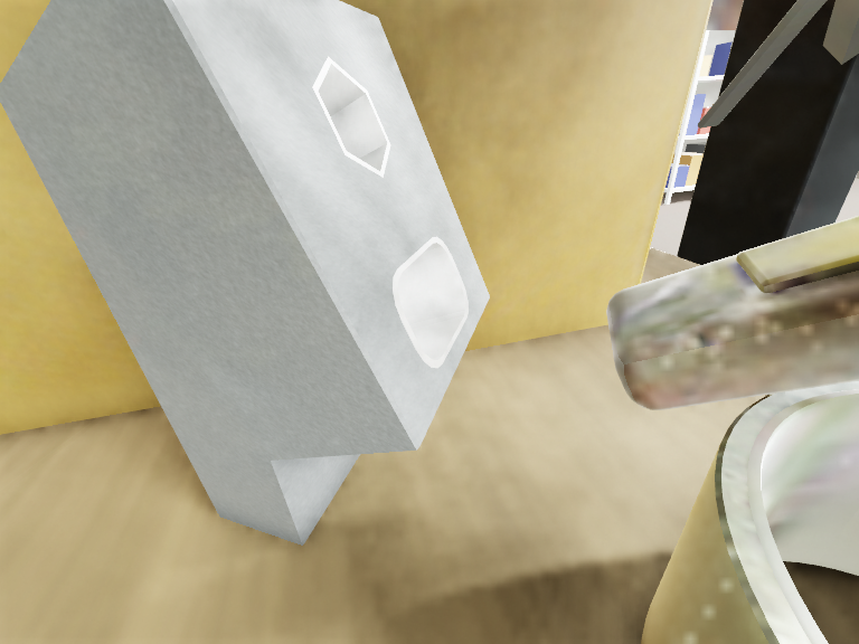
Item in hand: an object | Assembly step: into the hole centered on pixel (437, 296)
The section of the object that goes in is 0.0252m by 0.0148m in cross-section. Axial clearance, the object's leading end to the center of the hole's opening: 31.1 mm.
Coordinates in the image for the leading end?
(614, 350)

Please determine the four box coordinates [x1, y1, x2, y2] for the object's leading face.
[601, 304, 629, 405]

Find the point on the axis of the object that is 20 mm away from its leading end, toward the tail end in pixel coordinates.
(741, 321)

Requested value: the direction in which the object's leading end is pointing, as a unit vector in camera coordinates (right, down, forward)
[-0.81, 0.29, 0.50]

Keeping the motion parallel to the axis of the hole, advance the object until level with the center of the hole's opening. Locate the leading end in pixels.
(470, 375)

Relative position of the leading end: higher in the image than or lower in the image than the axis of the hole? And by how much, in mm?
18.8 mm lower

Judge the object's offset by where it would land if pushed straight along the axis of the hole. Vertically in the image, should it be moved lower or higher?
Higher

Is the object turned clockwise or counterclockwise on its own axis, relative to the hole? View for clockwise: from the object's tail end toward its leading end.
counterclockwise

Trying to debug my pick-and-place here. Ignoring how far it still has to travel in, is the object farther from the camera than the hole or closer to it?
Farther

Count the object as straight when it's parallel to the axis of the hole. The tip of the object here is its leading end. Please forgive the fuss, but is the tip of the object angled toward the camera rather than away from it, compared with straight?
No

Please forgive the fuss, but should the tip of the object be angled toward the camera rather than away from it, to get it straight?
Yes
